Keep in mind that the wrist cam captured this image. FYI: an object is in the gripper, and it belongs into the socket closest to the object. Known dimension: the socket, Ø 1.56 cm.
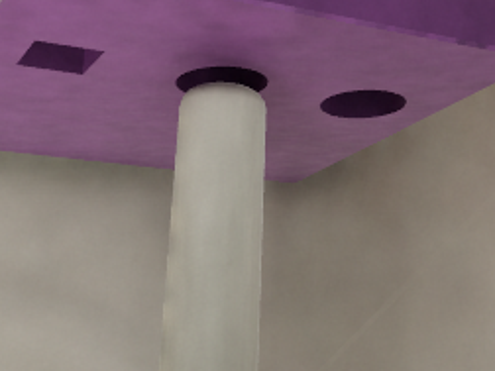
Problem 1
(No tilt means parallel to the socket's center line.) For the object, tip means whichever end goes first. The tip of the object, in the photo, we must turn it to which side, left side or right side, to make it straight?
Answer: left
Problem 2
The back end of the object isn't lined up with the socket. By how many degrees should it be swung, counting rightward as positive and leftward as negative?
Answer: +3°
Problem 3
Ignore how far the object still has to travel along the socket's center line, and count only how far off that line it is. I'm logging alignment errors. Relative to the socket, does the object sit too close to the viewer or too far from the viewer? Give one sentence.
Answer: It sits too close to the viewer.
